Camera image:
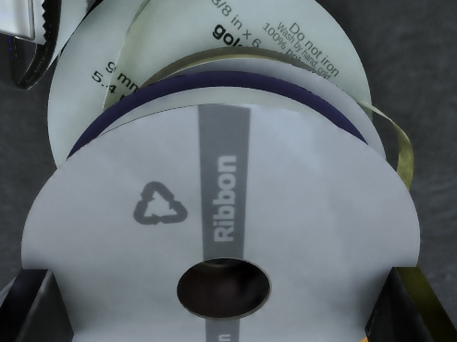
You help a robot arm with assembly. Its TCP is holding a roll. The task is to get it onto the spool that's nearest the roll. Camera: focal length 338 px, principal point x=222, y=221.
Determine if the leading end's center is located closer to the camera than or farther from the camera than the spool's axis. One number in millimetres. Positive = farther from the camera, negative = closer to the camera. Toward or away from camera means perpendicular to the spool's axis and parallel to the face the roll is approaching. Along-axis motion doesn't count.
0

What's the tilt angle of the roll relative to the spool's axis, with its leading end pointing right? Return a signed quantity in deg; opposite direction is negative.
-1

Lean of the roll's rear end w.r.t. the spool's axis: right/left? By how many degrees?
1° right

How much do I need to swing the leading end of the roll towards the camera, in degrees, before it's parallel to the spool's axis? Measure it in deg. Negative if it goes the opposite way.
-1

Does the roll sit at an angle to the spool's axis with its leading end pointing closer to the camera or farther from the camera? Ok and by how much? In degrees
1° closer

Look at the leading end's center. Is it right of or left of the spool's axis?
left

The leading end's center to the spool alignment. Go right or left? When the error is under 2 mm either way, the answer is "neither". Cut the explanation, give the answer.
right
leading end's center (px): x=221, y=236
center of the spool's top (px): x=239, y=215
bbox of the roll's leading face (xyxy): [58, 72, 380, 329]
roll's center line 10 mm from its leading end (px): x=222, y=262
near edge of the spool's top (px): x=233, y=57
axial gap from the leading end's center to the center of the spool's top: 9 mm
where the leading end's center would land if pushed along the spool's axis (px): x=221, y=216
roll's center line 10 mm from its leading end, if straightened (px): x=221, y=262
